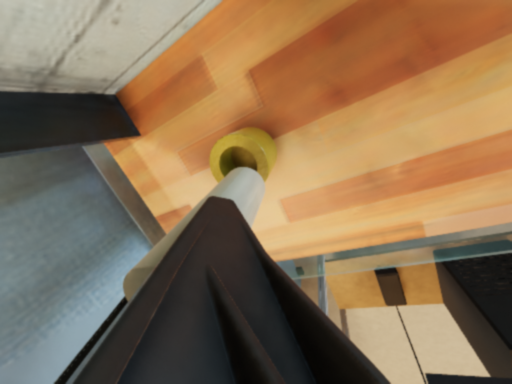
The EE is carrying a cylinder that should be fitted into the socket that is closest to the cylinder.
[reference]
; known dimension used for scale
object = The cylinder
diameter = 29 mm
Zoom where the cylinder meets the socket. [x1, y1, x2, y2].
[200, 120, 340, 260]
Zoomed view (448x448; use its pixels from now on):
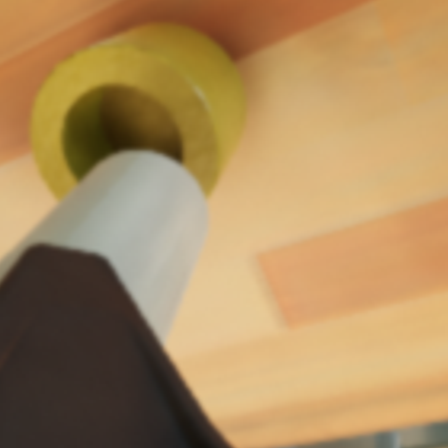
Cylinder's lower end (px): (143, 214)
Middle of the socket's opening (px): (121, 148)
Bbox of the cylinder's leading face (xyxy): [79, 149, 209, 273]
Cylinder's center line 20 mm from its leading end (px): (116, 255)
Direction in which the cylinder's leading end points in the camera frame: [0.20, -0.41, 0.89]
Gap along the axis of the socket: 23.4 mm
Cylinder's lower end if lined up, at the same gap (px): (84, 180)
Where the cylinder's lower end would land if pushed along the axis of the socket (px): (172, 177)
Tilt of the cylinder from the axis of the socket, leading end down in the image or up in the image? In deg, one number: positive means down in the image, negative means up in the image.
0.9
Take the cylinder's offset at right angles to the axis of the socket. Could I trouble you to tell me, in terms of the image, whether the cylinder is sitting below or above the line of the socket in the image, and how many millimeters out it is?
Below, 6.5 mm
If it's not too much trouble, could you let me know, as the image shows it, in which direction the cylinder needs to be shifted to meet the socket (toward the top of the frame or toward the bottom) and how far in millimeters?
Toward the top of the frame, 6.5 mm
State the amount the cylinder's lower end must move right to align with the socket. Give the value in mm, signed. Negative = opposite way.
-13.2
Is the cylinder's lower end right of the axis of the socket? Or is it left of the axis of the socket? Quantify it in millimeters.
Right, 13.2 mm
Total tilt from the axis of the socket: 3.4°
